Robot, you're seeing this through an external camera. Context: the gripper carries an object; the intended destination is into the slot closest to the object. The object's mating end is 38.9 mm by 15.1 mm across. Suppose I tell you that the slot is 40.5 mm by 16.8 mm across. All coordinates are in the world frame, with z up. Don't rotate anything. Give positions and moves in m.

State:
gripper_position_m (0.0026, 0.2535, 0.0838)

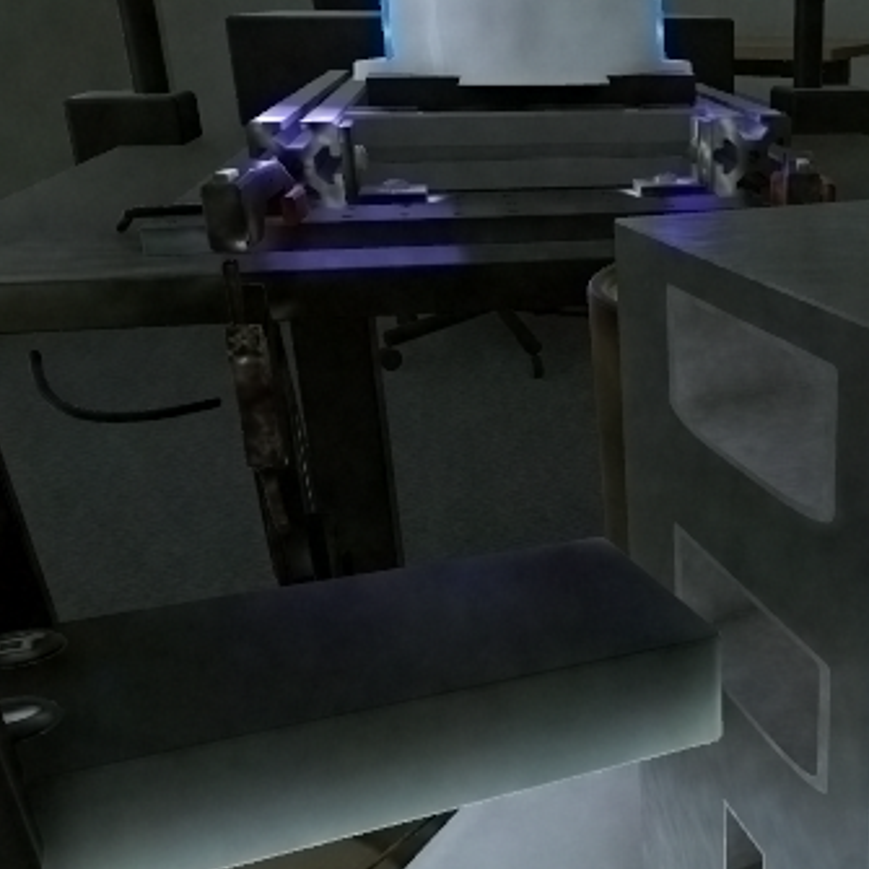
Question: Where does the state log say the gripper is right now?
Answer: (0.0026, 0.2535, 0.0838)
